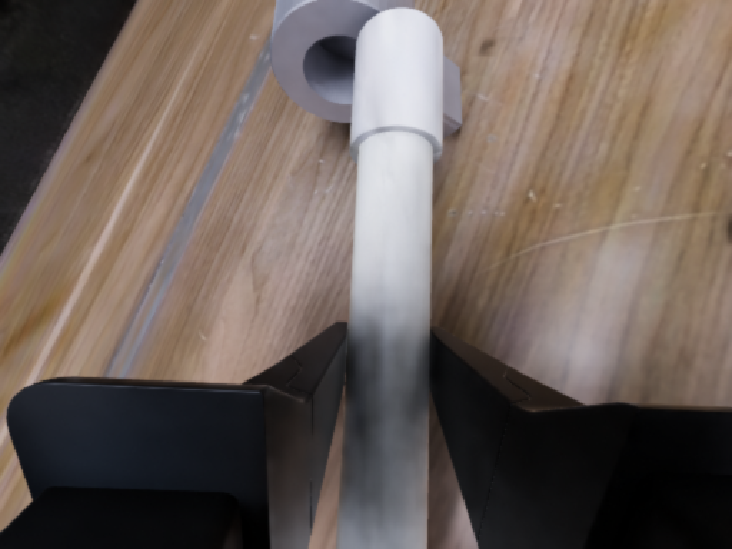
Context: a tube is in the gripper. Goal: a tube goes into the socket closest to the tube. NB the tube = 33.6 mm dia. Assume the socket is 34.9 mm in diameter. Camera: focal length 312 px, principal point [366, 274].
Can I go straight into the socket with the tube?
Not yet. Swing the tube's rear end 4° to the near side, pivoting on its leading end. Shift the tube 0.0228 m left and 0.0158 m to the far side. Then push it straight in.
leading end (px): [399, 50]
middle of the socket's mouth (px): [342, 74]
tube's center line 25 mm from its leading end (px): [396, 107]
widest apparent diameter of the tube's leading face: 88 px
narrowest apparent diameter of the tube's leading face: 76 px
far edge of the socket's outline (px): [344, 104]
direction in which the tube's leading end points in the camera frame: [0.05, -0.98, 0.17]
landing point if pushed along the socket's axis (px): [399, 42]
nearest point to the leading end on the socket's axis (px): [342, 81]
